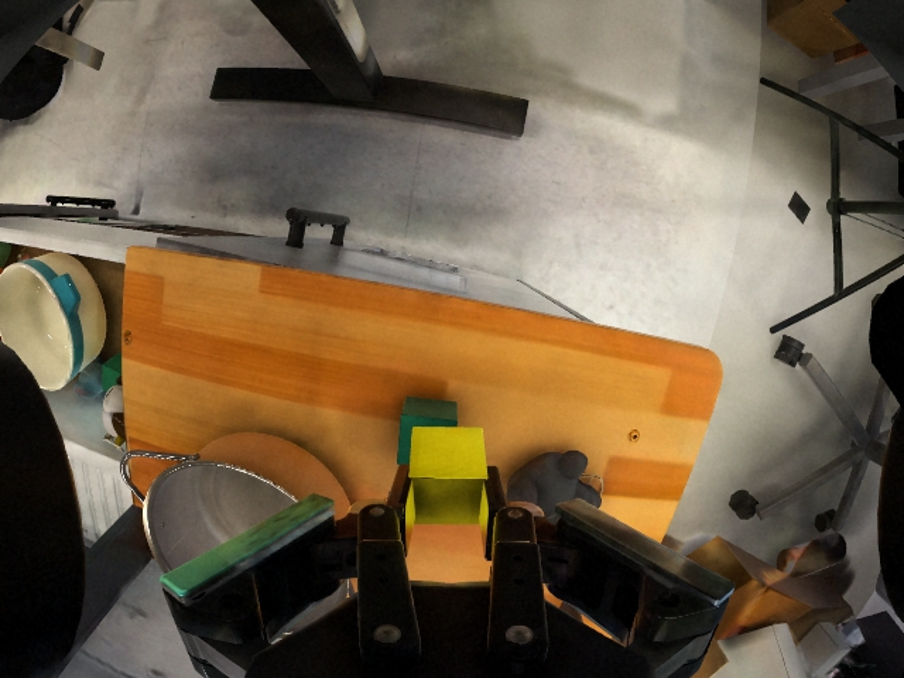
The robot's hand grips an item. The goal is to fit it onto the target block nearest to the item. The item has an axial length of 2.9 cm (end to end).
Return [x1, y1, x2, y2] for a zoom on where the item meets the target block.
[340, 290, 580, 530]
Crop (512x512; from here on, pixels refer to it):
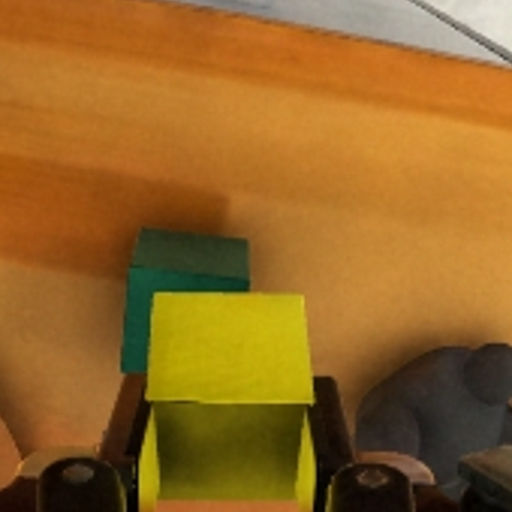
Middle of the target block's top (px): [183, 328]
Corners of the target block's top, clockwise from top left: [128, 265], [251, 279], [236, 387], [118, 374]
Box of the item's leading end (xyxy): [153, 290, 303, 393]
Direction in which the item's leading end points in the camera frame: [-0.02, -0.49, 0.87]
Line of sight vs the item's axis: 44°
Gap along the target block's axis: 36.4 mm
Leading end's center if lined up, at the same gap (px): [174, 401]
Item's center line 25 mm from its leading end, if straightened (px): [225, 406]
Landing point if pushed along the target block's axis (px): [228, 277]

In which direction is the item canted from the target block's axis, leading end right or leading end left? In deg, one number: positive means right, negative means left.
-3

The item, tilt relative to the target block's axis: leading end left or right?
Left

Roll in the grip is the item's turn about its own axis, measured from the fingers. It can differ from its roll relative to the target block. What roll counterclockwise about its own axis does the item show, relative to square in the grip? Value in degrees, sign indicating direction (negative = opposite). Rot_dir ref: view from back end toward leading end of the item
0

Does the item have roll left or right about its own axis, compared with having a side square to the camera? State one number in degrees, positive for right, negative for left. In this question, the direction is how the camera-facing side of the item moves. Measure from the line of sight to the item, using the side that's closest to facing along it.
2

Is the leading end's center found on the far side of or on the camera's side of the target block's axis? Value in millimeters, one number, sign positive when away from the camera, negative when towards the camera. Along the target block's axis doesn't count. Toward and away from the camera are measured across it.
-14.2

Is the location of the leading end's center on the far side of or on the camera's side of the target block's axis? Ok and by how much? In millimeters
Camera's side, 14.2 mm

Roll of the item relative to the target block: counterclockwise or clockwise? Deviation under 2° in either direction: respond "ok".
Counterclockwise

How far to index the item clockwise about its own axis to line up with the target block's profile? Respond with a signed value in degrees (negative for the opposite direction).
5

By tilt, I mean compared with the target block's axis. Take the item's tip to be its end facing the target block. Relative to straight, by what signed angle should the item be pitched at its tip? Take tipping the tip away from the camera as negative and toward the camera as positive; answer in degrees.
-18°

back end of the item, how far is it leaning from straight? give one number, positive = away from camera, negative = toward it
+18°

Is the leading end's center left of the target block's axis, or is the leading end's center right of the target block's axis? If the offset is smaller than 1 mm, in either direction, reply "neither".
Right

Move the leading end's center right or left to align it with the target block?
Left
